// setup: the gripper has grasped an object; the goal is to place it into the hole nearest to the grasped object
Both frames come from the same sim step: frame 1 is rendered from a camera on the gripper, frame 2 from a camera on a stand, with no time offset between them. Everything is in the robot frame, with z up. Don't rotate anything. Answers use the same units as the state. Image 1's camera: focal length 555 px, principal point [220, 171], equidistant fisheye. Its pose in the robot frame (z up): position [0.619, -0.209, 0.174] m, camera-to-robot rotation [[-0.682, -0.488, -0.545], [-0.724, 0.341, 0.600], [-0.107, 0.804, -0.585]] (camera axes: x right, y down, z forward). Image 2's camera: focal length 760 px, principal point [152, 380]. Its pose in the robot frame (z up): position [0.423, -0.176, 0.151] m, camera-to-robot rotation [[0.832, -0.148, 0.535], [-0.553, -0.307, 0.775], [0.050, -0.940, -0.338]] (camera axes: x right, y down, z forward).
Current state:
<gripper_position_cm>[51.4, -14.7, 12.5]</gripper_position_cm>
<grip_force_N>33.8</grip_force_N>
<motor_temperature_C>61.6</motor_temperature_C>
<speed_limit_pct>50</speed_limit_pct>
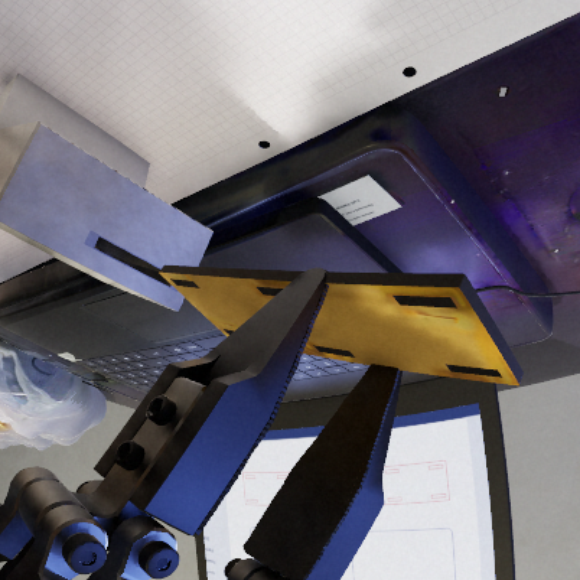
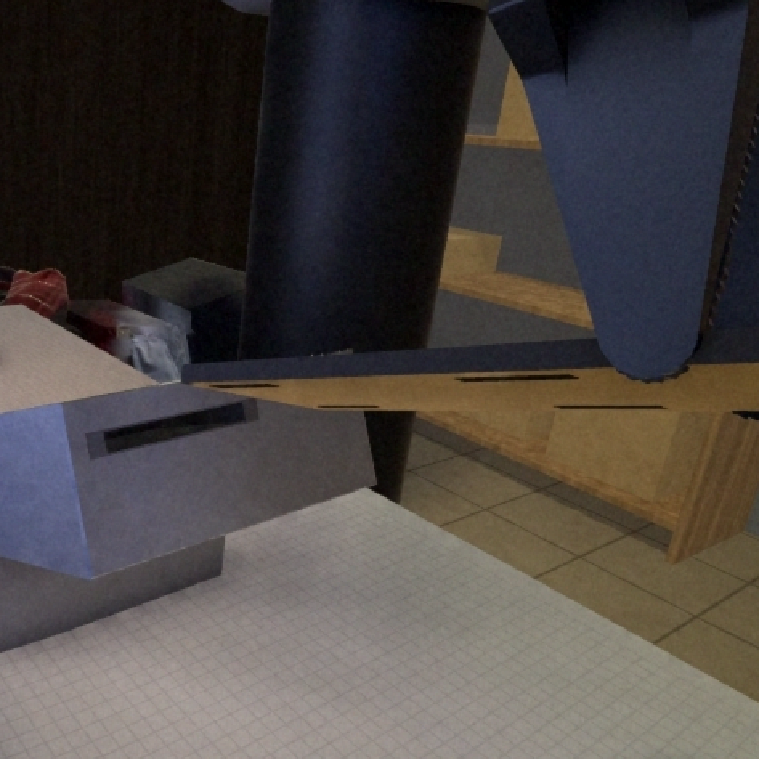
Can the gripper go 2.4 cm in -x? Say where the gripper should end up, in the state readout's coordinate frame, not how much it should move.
[49.0, -14.7, 12.5]
